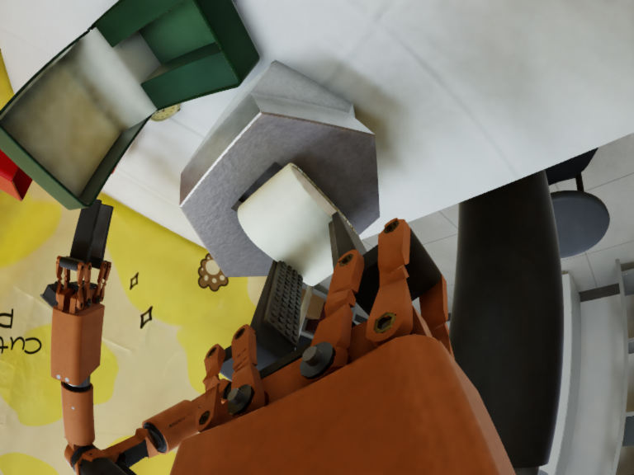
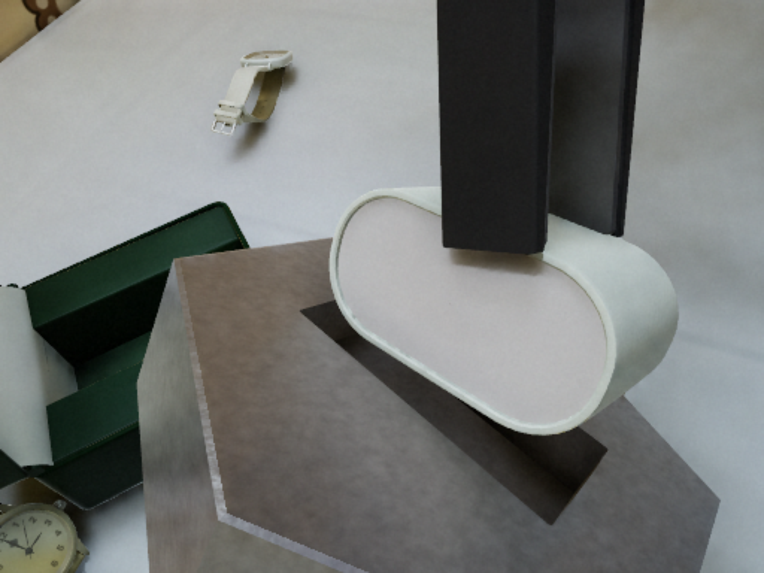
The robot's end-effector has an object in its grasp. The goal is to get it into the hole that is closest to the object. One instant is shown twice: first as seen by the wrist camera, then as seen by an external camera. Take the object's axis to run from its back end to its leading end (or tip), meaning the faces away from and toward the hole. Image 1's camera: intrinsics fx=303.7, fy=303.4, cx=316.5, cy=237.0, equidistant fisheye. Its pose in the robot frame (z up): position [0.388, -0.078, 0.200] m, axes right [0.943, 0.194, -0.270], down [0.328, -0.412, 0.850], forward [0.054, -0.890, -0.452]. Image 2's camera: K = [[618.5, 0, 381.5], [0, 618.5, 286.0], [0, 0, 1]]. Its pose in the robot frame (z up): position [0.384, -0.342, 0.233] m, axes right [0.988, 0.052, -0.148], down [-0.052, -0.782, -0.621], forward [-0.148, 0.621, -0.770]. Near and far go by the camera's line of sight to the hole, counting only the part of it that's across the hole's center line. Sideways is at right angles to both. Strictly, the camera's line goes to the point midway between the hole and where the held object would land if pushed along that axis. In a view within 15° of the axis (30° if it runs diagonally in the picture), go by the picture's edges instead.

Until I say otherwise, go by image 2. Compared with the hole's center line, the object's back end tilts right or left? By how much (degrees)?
left, 11°
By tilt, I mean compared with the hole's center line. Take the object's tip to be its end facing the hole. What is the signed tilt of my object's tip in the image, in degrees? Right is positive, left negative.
11°
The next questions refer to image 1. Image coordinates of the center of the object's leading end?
(299, 212)
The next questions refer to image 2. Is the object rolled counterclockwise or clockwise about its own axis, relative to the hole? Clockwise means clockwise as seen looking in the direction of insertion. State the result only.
clockwise
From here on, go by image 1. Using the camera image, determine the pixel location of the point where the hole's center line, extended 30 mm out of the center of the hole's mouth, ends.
(305, 240)
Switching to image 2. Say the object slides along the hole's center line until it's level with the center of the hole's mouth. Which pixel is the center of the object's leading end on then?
(464, 376)
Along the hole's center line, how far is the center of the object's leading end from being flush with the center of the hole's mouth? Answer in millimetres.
5.3 mm
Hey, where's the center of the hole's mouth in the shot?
(455, 380)
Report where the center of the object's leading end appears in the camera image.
(473, 360)
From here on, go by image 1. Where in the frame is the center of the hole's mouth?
(292, 212)
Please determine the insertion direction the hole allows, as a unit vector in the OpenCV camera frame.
[-0.33, -0.66, 0.68]
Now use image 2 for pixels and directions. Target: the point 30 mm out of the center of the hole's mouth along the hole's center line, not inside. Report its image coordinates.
(511, 284)
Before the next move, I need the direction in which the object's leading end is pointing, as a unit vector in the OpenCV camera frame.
[-0.24, 0.91, 0.35]
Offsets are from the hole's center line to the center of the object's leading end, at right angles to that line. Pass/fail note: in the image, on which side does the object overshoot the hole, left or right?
Right
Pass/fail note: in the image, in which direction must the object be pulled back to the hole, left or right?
Left
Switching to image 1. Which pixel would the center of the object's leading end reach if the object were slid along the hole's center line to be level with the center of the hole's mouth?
(297, 207)
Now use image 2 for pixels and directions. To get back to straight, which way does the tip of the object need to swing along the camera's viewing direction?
Away from the camera
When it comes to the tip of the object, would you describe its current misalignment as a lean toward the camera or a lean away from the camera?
Toward
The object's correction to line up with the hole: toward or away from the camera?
Toward
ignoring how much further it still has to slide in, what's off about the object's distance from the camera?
it's too far
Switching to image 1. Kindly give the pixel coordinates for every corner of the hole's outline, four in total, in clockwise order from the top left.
(275, 160), (345, 215), (306, 251), (230, 208)
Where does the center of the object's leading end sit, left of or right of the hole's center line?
right
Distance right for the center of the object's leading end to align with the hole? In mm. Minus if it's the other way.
-4.3
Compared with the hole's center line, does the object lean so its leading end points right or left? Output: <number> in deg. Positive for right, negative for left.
5
